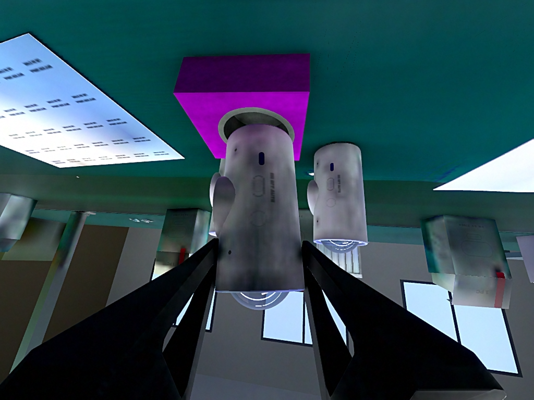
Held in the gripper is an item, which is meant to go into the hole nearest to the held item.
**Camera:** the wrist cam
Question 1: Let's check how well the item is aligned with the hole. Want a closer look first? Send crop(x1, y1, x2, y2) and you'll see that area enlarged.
crop(140, 30, 430, 320)
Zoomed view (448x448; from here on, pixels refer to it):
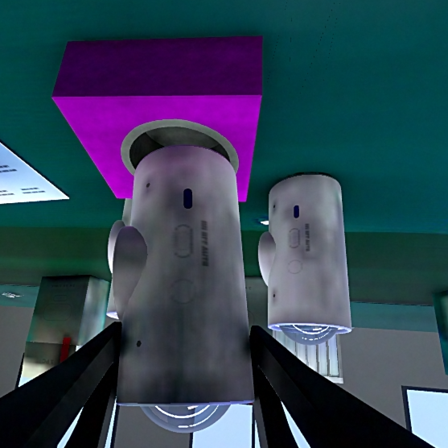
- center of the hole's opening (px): [180, 163]
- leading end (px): [185, 180]
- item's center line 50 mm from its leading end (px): [185, 279]
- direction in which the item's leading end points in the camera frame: [-0.02, -0.92, 0.39]
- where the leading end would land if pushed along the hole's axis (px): [187, 164]
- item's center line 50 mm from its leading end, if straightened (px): [174, 282]

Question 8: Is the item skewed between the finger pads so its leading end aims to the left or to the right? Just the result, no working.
left

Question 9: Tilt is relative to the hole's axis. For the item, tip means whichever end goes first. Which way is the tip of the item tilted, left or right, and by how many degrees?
Left, 5 degrees

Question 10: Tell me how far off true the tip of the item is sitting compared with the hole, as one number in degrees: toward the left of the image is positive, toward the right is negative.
5°

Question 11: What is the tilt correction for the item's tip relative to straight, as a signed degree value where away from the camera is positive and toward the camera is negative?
-6°
